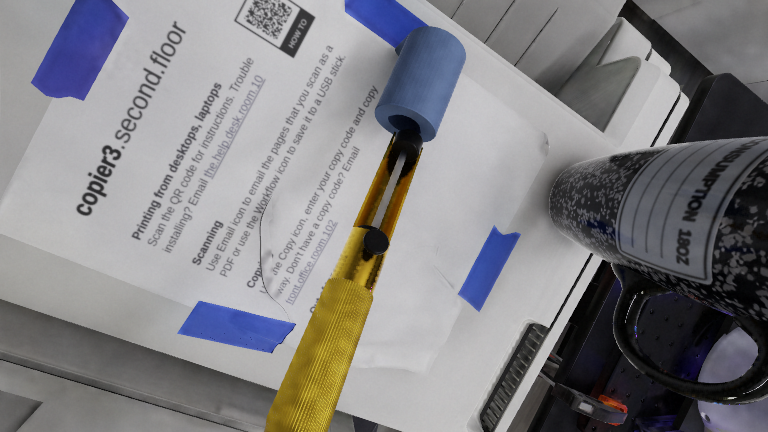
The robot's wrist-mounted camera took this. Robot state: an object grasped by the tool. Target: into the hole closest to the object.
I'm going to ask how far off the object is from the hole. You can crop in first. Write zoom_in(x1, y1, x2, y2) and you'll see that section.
zoom_in(300, 80, 470, 250)
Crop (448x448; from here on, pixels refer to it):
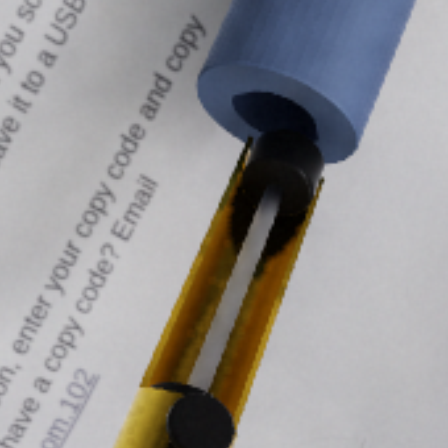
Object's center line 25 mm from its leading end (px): (254, 239)
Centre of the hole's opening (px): (275, 118)
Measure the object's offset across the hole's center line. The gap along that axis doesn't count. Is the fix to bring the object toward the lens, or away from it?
Toward the lens, 4.4 mm.
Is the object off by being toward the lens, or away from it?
Away from the lens, 4.4 mm.
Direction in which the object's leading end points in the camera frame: [0.29, -0.76, 0.58]
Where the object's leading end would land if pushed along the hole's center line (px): (295, 137)
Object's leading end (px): (287, 157)
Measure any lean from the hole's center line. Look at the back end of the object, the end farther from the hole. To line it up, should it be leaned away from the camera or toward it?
Away
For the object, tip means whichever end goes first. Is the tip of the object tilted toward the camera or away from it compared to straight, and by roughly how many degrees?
Away from the camera, 23°
